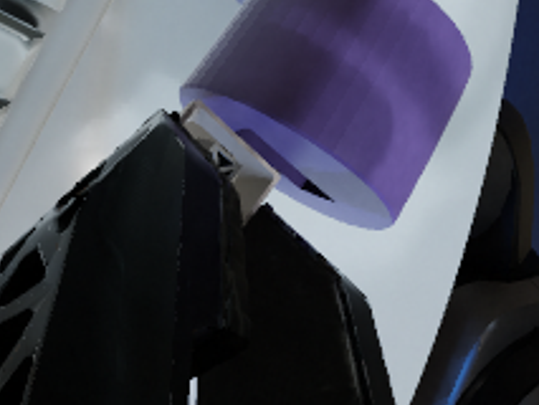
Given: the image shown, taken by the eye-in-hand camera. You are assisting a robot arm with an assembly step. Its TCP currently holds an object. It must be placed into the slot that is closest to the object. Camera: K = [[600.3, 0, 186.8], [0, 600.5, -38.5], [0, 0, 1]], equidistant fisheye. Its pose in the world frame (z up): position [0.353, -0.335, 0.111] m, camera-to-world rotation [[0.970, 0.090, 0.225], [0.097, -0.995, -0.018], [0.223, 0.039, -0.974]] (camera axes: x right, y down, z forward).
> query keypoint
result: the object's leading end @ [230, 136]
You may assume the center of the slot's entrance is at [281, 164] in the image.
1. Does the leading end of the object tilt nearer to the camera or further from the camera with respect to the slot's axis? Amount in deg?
Further, 1 degree
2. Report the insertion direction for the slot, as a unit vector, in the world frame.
[0.59, 0.76, -0.29]
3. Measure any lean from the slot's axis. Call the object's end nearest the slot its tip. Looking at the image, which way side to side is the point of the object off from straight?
Right
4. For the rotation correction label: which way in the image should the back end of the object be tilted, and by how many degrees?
Right, 2°
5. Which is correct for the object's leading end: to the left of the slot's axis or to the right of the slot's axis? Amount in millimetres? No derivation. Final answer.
Left, 11 mm
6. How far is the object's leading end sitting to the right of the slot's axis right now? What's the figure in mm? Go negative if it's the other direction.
-11
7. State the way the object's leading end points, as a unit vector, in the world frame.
[0.62, 0.73, -0.29]
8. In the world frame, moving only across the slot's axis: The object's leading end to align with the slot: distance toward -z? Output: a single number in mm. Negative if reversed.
-6
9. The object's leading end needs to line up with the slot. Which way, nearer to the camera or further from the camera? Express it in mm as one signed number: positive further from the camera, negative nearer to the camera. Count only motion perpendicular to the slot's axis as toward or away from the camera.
-1
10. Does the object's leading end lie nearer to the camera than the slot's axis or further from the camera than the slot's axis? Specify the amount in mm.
Further, 1 mm
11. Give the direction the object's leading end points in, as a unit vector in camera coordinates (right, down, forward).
[0.61, -0.69, 0.40]
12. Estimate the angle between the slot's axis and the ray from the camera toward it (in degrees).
77 degrees
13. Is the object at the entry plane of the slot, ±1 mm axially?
Yes
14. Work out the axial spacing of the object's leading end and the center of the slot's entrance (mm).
1 mm
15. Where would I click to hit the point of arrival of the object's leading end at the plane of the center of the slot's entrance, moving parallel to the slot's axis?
[232, 134]
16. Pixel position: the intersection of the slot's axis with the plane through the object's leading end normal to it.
[279, 167]
